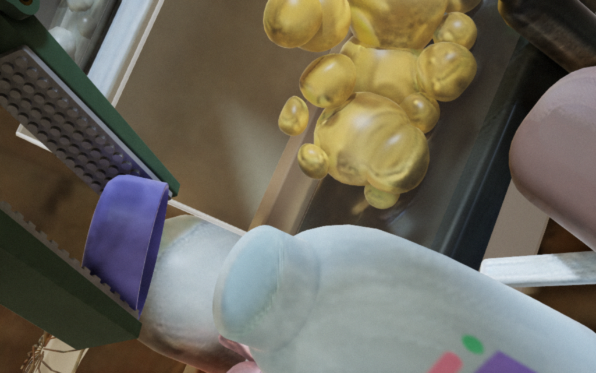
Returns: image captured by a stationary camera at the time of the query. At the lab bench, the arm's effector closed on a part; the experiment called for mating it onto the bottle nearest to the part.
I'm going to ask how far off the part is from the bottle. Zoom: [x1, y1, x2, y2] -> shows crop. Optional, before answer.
[30, 73, 330, 373]
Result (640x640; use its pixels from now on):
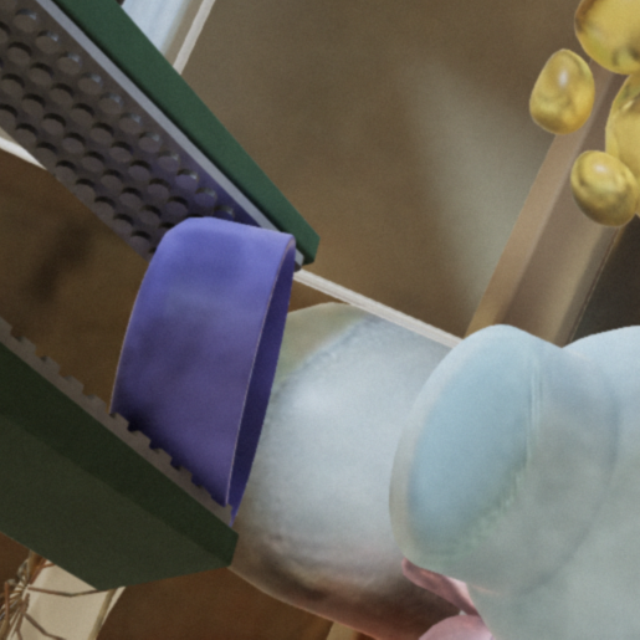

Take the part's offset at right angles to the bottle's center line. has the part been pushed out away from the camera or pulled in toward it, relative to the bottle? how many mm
pushed out away from the camera, 2.5 mm

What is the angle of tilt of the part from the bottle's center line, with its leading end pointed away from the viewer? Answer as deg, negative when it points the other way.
-29

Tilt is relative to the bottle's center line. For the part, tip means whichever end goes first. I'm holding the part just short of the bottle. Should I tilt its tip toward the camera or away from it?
Away from the camera.

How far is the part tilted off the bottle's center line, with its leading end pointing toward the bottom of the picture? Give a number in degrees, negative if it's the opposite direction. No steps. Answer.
-10

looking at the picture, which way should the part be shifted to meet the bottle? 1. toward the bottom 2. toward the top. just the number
2

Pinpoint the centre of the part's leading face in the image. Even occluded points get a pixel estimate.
(261, 383)

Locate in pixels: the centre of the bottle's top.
(463, 444)

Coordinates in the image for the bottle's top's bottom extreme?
(415, 566)

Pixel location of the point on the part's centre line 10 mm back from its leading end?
(190, 368)

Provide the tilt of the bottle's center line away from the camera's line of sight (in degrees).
59

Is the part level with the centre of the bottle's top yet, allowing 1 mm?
No

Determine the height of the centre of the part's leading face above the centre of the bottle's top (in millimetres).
32.6

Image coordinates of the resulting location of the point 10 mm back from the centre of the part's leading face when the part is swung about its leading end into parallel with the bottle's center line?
(198, 358)

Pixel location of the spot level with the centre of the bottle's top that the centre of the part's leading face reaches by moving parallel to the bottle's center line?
(449, 456)
